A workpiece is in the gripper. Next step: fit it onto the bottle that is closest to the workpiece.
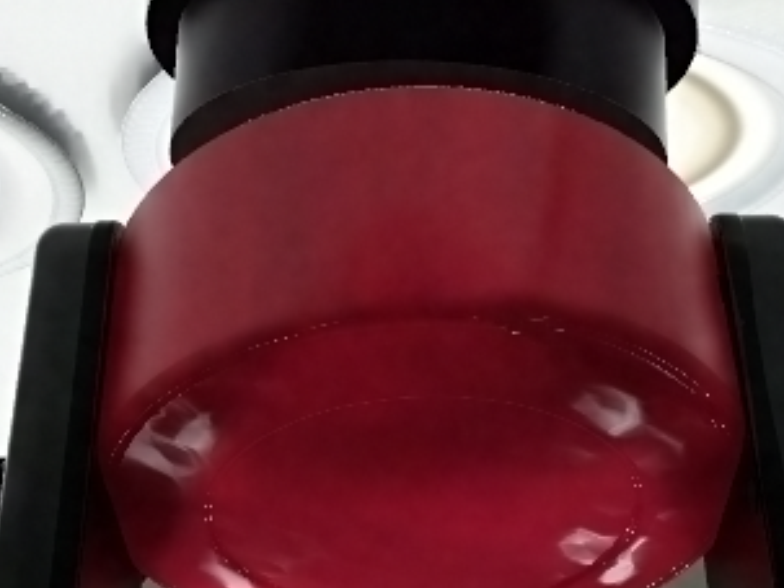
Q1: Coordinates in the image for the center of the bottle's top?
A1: (418, 172)
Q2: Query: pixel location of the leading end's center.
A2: (415, 295)
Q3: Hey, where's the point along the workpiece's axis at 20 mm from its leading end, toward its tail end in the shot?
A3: (423, 505)
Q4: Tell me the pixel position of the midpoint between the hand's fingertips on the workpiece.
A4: (416, 260)
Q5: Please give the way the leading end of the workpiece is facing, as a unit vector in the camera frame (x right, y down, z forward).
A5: [-0.03, -0.79, 0.61]
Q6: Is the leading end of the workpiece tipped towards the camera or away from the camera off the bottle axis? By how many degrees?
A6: away, 20 degrees
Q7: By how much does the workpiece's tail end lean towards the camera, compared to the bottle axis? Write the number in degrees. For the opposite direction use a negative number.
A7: +20
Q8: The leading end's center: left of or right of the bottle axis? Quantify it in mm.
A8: 0.0 mm
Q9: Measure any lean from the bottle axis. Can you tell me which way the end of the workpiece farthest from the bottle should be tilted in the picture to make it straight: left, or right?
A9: Left
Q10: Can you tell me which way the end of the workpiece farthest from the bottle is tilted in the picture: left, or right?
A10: Right
